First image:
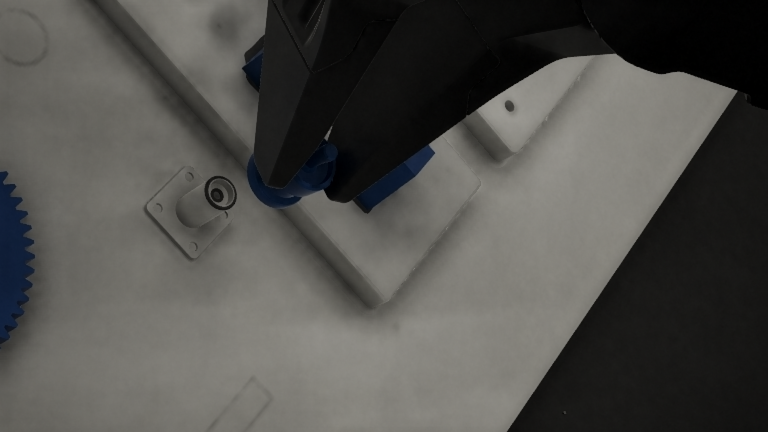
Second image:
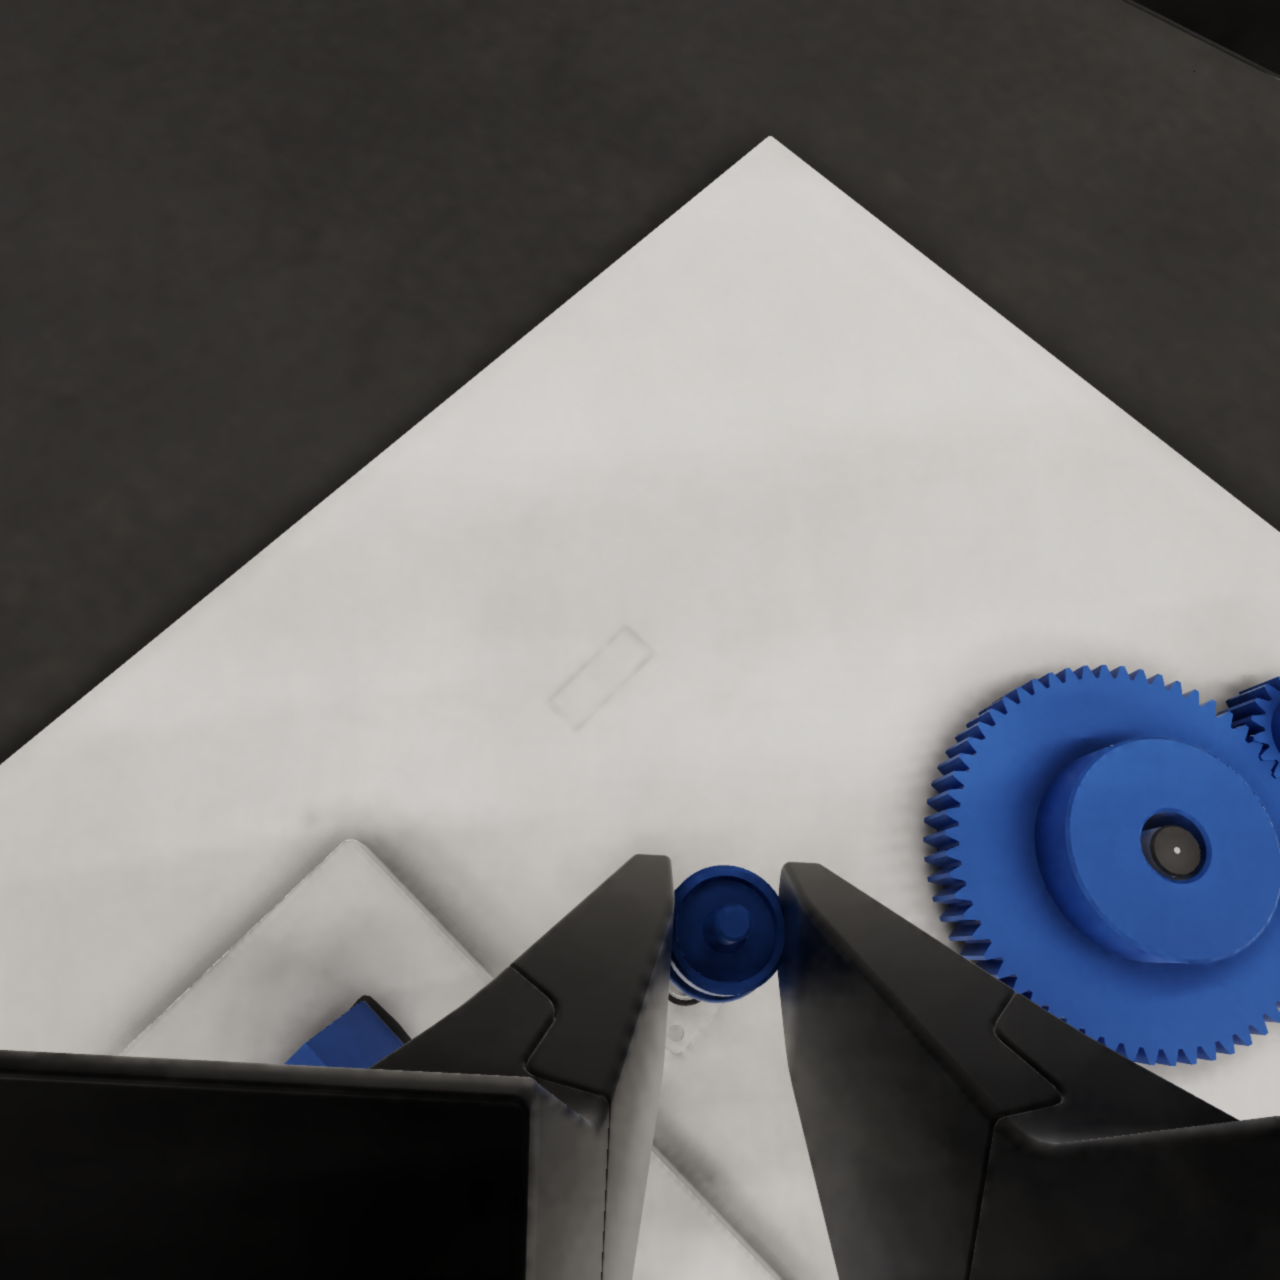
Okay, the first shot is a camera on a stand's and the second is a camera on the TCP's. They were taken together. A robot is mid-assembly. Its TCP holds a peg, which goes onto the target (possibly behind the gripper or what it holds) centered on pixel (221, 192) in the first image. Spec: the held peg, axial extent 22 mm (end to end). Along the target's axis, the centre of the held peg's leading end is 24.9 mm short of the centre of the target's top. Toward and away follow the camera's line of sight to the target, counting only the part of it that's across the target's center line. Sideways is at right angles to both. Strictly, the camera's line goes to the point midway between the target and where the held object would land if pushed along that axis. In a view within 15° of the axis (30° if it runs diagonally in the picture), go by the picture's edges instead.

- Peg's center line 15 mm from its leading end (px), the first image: [312, 160]
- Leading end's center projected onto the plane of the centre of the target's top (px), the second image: [689, 942]
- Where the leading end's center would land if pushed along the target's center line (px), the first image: [219, 209]
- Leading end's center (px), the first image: [273, 177]
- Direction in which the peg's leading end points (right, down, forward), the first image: [-0.60, 0.22, 0.77]
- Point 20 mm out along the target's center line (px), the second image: [704, 976]
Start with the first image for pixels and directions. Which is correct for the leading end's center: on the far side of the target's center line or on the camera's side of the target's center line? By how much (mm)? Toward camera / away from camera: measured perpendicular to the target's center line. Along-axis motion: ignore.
Camera's side, 2.9 mm
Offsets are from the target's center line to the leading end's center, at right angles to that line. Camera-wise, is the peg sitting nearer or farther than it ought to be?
nearer
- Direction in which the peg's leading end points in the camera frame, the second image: [-0.02, 0.37, 0.93]
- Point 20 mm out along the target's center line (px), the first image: [264, 166]
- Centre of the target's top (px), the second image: [685, 974]
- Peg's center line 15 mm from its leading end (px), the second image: [726, 928]
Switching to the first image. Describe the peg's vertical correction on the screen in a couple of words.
Move it up
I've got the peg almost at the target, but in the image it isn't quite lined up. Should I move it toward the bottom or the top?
top
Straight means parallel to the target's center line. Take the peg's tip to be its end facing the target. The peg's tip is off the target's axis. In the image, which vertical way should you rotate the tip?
Down
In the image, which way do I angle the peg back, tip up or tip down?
Tip down
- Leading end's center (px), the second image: [714, 939]
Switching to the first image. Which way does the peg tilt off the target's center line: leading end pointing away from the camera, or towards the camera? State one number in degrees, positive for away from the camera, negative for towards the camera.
-1
